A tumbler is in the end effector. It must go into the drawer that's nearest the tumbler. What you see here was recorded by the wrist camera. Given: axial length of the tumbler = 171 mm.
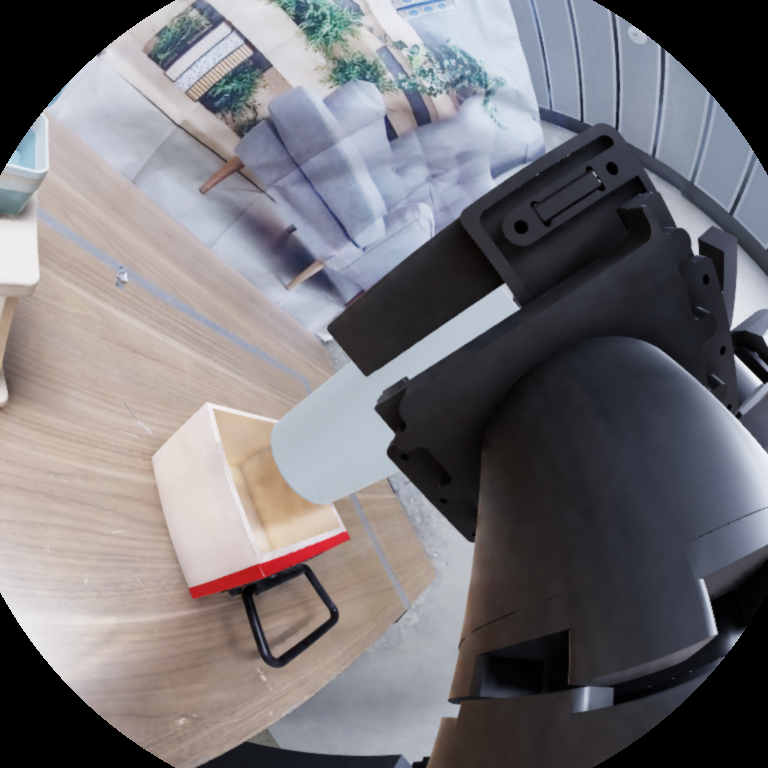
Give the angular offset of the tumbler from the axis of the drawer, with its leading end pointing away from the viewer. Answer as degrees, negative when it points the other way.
4
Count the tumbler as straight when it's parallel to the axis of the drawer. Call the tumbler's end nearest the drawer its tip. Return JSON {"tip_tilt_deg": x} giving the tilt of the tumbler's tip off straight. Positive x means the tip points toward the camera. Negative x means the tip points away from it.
{"tip_tilt_deg": -4}
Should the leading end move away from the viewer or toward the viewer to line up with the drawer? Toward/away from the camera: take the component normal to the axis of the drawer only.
toward
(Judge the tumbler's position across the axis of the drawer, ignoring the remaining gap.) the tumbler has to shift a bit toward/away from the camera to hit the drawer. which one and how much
toward, 5.3 mm
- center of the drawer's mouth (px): [281, 476]
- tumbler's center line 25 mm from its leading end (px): [330, 445]
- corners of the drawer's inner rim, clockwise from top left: [212, 407], [295, 427], [340, 527], [261, 554]
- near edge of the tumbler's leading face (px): [280, 476]
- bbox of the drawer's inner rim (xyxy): [212, 407, 340, 554]
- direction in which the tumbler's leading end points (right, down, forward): [-0.81, 0.54, 0.21]
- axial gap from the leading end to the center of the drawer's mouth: 2.31 cm
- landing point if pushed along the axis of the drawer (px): [284, 474]
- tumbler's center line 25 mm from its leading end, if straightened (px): [331, 445]
